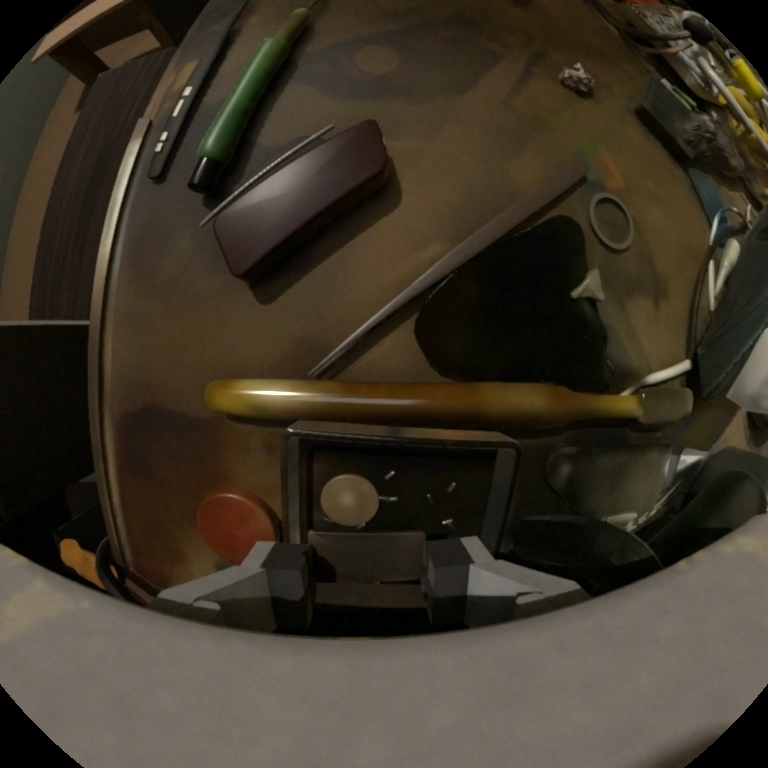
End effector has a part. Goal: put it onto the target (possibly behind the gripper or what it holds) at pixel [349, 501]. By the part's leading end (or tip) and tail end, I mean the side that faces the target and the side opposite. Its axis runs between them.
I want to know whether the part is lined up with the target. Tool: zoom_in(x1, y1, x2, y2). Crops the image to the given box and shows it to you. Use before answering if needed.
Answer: zoom_in(270, 430, 450, 610)
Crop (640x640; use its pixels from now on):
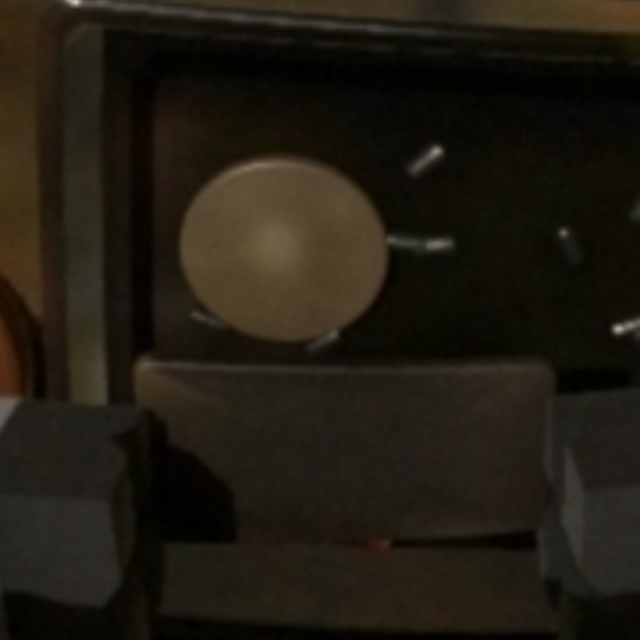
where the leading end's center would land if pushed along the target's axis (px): (352, 275)
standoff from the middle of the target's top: 27.3 mm

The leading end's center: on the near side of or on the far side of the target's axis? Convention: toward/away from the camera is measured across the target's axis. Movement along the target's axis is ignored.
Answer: far side

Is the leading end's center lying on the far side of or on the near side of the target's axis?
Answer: far side
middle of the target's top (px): (283, 255)

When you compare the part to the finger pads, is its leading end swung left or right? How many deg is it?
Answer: Unclear from this view: probably between 6° left and 26° right. A closer look or another angle would help.

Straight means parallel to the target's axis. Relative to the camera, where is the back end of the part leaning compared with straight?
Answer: Toward the camera

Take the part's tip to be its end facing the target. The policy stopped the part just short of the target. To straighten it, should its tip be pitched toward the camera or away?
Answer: Its tip should be pitched toward the camera.

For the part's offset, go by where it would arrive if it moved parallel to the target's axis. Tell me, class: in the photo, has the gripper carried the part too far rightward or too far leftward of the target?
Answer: It has carried it too far rightward.

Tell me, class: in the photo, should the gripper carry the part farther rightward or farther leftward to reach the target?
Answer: It should carry it farther leftward.
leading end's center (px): (349, 443)
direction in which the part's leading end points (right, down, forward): [-0.05, 0.00, 1.00]
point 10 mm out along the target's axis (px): (276, 308)
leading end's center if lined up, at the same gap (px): (262, 420)
